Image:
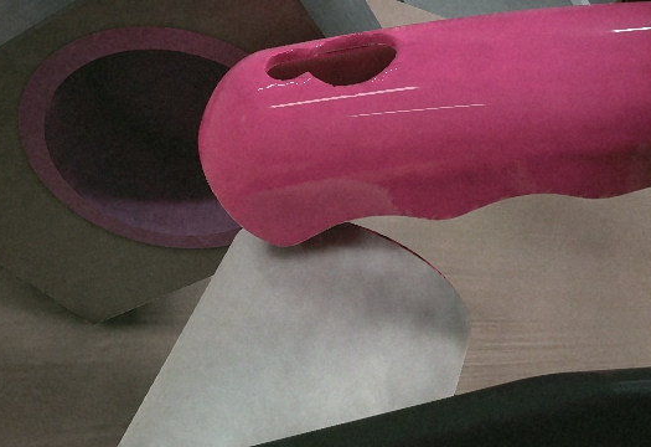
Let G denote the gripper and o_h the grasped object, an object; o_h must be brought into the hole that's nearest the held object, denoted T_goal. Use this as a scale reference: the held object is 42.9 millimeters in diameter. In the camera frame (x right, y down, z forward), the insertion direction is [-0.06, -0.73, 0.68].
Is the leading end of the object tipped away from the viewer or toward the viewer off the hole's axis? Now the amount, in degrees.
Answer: Toward, 11°
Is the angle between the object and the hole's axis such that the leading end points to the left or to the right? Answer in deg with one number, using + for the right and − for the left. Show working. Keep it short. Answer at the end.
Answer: Leading end at x=351, y=290
20 mm back along its center line: x=307, y=396
If it were straight, that would be at x=355, y=396
The difference has a component of 45.6 px to the left
At about 6.5 px/mm, that's 45.6 / 6.5 = 7.0 mm
Its tail end leans asin(7.0 / 20) = 20° that way, so its leading end points to the right
Answer: 20
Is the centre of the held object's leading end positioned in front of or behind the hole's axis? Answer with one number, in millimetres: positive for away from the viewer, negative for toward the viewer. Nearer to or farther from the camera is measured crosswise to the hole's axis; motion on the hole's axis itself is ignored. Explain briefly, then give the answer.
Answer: Leading end at x=351, y=290, hole at x=175, y=154
Gap along the axis ≈ 28.4 mm
Pushed straight in, it lands at x=346, y=176
Its miss has a component of 6.6 px away from the viewer
Scale that way ≈ 3.82 px/mm
Offset = 6.6 / 3.82 = 1.7 mm
Answer: 1.7
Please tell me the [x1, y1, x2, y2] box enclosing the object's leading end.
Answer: [235, 208, 474, 356]
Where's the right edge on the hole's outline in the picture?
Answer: x=297, y=165
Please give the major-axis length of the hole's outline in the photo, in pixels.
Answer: 257 px
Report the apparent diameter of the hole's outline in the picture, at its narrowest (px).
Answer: 181 px
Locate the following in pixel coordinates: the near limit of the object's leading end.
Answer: x=364, y=221
